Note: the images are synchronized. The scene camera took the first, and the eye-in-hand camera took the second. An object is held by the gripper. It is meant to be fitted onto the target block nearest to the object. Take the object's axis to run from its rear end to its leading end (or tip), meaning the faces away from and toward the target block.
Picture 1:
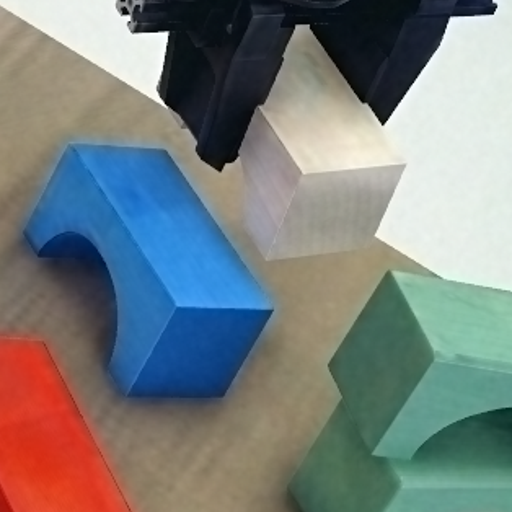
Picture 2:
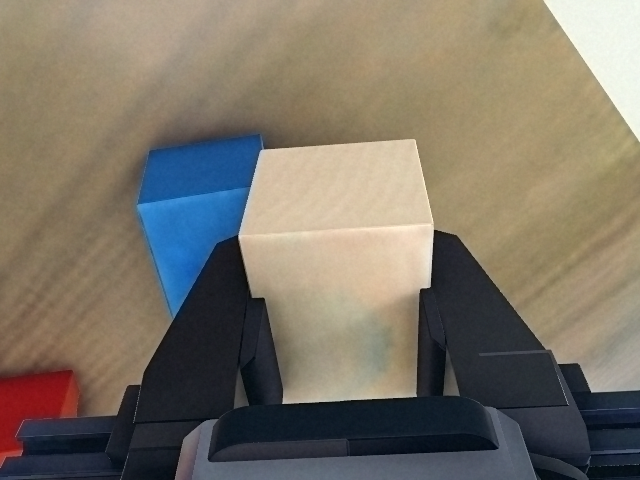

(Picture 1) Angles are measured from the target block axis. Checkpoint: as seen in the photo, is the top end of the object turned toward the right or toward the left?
left
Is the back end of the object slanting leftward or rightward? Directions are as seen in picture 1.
It slants leftward.
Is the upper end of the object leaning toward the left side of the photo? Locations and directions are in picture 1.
Yes
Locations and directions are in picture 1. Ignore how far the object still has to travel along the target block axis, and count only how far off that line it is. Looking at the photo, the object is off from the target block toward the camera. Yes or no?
No
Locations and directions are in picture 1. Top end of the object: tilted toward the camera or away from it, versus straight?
Toward
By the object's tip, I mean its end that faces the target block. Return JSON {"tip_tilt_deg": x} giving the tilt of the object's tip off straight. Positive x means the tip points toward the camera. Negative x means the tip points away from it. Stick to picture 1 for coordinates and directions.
{"tip_tilt_deg": -10}
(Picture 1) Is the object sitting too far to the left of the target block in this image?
No
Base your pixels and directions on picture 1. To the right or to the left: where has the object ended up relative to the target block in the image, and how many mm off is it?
To the right, 12 mm
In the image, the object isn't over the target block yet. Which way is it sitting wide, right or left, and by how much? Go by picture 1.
Right, 12 mm
